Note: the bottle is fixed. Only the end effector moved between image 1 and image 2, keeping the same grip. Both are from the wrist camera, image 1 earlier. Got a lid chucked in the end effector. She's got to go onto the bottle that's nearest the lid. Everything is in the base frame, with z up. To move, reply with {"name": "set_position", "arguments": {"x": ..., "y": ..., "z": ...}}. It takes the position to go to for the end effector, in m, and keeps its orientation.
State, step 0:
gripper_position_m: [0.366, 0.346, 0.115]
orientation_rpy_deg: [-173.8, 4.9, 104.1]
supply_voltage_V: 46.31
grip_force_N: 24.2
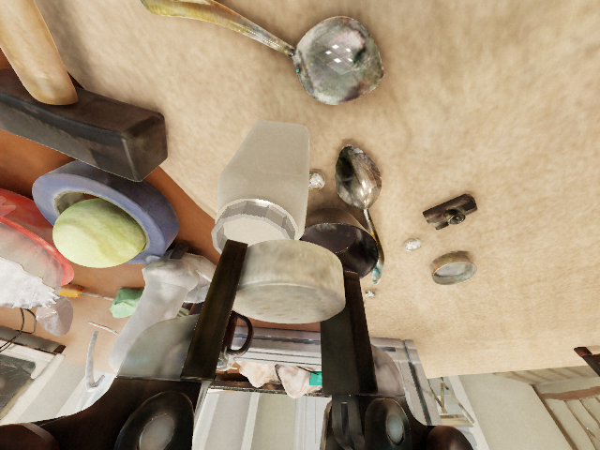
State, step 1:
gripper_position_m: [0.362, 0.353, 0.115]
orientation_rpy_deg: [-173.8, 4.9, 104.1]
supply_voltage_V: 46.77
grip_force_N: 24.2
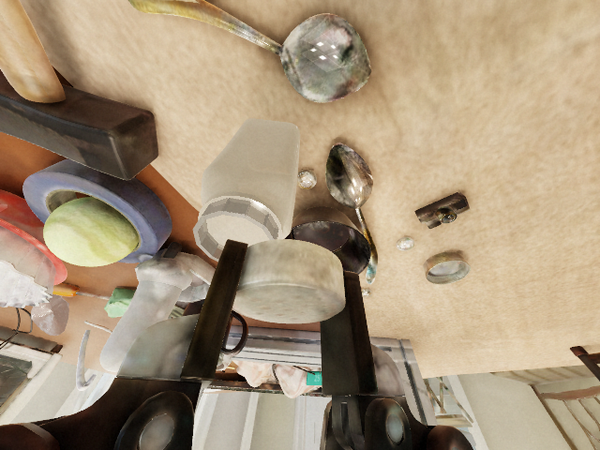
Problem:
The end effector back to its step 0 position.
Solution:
{"name": "set_position", "arguments": {"x": 0.366, "y": 0.346, "z": 0.115}}
